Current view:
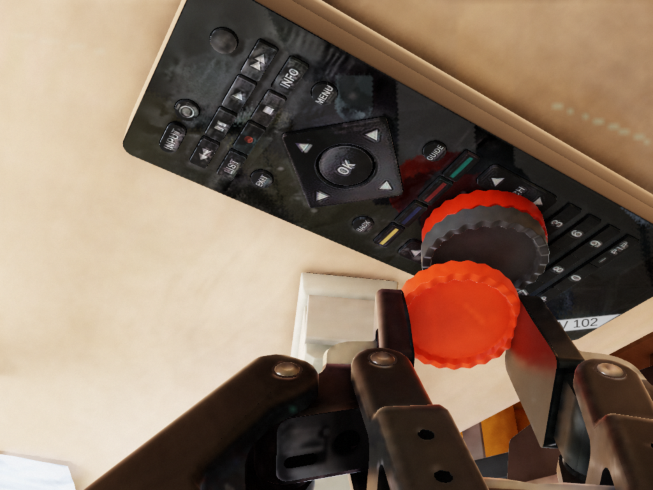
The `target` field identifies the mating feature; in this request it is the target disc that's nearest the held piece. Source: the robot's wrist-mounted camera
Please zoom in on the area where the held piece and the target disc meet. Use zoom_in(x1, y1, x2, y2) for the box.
zoom_in(300, 110, 600, 410)
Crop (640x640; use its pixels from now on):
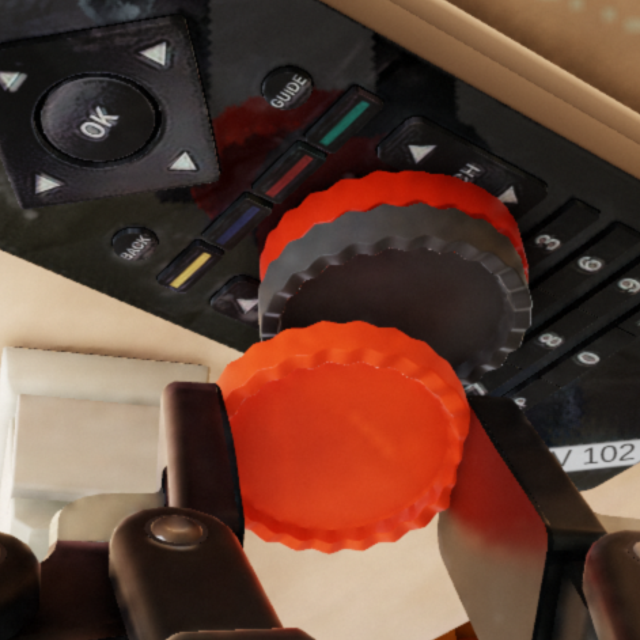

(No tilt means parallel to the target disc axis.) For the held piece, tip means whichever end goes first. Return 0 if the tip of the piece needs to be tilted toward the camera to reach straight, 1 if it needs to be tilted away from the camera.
0

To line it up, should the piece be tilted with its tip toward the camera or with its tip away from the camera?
Tilt it 14° with its tip toward the camera.

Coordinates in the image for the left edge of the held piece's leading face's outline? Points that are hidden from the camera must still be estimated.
[200, 443]

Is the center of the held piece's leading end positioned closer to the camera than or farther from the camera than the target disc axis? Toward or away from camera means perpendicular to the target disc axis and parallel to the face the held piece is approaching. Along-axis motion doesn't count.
farther

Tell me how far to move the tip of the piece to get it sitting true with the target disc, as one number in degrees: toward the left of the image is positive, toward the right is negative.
-3°

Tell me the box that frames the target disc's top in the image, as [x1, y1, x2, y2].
[260, 240, 533, 407]

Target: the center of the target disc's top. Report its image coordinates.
[394, 329]

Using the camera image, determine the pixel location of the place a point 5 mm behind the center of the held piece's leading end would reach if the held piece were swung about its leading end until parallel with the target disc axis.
[335, 458]

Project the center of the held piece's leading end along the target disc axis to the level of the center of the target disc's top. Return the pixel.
[325, 369]

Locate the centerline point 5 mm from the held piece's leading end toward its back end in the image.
[336, 451]

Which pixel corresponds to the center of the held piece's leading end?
[331, 424]
